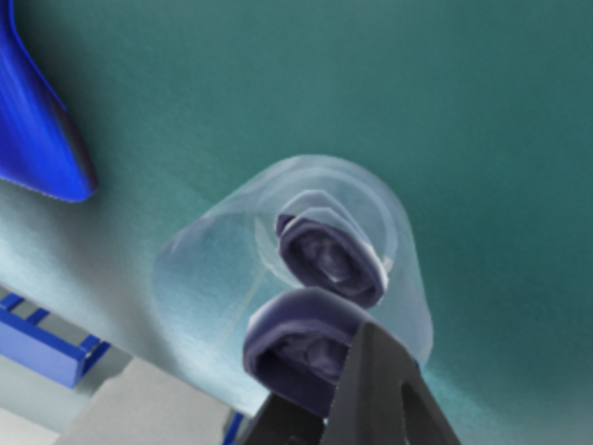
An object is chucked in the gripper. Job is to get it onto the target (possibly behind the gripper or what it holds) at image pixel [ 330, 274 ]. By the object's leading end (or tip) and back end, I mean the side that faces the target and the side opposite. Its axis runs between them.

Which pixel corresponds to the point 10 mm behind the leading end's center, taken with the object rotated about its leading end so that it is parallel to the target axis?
[328, 374]
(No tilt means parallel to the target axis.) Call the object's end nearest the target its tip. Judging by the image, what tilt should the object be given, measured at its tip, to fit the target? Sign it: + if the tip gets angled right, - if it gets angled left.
12°
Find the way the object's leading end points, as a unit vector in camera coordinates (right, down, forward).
[0.03, -0.69, 0.72]
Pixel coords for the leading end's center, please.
[336, 345]
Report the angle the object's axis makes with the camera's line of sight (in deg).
51°
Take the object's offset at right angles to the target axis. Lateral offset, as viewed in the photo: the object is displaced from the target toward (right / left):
Right
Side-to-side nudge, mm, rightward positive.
-9.3 mm
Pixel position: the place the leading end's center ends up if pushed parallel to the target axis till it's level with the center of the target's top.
[363, 250]
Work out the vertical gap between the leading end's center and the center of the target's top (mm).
47.0 mm
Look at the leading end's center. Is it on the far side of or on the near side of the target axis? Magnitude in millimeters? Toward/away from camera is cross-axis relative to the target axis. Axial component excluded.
Near side, 16.3 mm
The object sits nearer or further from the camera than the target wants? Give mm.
Nearer, 16.3 mm.
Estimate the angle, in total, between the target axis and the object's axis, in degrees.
12°
